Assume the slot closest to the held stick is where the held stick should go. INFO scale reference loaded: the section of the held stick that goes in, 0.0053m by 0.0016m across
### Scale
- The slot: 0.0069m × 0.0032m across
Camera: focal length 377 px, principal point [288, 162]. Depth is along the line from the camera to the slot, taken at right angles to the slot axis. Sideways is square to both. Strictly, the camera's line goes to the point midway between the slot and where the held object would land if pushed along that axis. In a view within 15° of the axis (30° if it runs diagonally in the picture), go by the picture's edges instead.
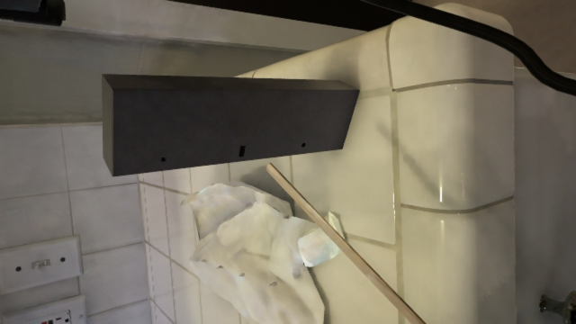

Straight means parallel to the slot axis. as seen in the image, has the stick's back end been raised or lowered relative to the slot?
it's been lowered.
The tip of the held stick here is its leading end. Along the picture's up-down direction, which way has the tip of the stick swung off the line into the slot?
Upward
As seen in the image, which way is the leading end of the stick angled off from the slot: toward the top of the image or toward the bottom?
top
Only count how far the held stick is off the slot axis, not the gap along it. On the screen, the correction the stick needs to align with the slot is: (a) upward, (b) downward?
(b) downward
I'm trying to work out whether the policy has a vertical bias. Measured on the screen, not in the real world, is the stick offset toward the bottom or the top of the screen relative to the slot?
Top
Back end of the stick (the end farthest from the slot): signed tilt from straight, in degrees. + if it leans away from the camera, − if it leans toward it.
20°
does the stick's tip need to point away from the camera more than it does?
yes
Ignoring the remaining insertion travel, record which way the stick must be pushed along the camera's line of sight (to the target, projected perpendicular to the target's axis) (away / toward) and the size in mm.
Away, 3 mm
